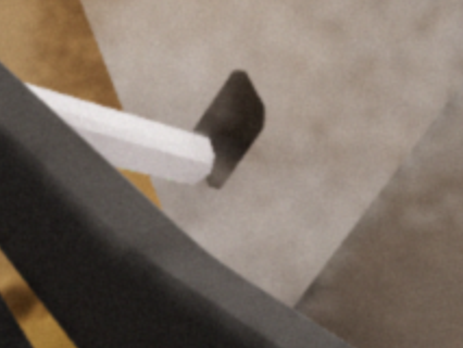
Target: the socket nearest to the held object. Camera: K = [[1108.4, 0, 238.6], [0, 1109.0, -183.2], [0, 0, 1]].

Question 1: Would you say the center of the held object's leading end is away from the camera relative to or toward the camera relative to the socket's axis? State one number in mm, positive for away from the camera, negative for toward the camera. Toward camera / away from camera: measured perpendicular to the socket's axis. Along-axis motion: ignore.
2.2
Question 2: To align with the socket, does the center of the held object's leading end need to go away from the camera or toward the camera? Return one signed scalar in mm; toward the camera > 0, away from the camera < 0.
2.2
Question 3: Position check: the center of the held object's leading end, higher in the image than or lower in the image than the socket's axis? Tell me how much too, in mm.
3.8 mm lower
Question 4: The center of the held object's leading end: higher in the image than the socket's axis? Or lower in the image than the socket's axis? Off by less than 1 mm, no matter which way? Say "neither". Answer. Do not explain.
lower
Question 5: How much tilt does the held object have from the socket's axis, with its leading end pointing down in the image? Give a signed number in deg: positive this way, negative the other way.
3
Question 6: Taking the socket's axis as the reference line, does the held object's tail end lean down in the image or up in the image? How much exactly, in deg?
3 degrees up
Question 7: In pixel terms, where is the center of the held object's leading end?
[207, 163]
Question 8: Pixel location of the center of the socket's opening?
[227, 128]
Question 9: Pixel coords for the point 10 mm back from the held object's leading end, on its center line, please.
[128, 142]
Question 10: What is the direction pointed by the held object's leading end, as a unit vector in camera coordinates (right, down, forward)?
[0.77, 0.37, 0.52]
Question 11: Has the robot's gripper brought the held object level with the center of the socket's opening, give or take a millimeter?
yes
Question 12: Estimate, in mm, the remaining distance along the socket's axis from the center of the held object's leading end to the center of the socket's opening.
0.1 mm
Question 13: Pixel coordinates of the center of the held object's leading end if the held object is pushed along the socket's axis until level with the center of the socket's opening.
[207, 163]
